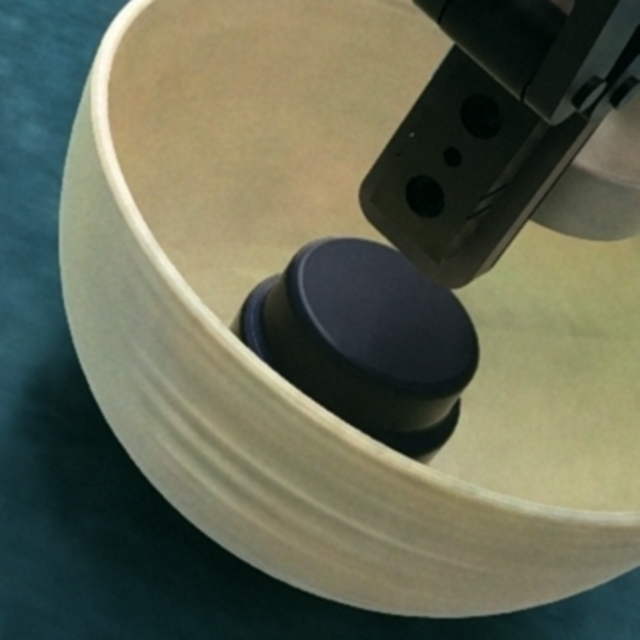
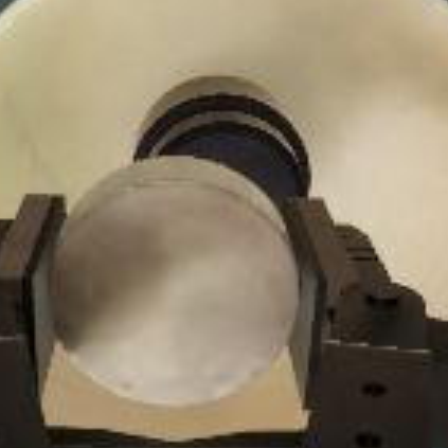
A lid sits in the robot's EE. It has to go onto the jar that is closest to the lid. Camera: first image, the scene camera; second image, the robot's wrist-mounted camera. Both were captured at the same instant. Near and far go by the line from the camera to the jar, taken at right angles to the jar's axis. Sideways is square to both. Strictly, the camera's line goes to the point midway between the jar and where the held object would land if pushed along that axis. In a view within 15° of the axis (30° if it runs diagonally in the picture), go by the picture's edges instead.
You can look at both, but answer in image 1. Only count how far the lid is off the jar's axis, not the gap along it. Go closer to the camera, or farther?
Closer.

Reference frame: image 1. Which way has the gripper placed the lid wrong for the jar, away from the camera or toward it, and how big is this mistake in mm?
Away from the camera, 9.8 mm.

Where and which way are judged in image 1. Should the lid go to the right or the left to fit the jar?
It should go to the left.
